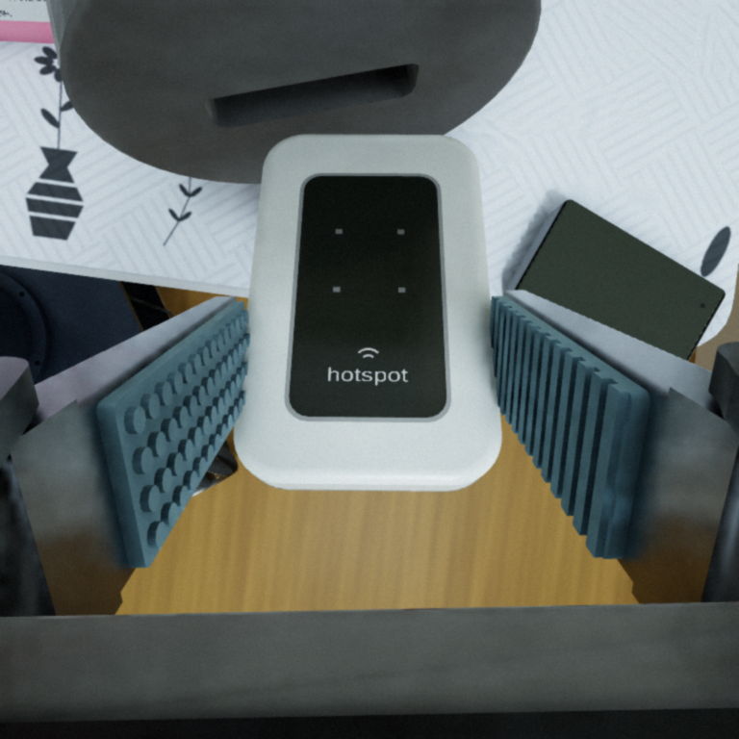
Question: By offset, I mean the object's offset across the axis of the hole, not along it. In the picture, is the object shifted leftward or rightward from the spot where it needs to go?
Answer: It's shifted rightward.
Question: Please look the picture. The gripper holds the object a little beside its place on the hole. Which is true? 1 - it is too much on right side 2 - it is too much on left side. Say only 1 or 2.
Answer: 1
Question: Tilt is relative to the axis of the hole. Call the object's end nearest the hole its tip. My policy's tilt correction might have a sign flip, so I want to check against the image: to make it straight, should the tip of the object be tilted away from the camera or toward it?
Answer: The tip should be tilted toward the camera.
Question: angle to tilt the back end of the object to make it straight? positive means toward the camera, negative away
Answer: -23°
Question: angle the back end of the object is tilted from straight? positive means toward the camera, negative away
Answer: +23°
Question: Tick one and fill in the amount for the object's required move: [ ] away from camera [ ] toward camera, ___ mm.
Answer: Toward camera, 2.4 mm
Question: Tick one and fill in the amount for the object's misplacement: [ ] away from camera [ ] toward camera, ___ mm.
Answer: Away from camera, 2.4 mm
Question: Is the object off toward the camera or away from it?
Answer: away
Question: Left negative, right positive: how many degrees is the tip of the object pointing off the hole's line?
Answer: 10°
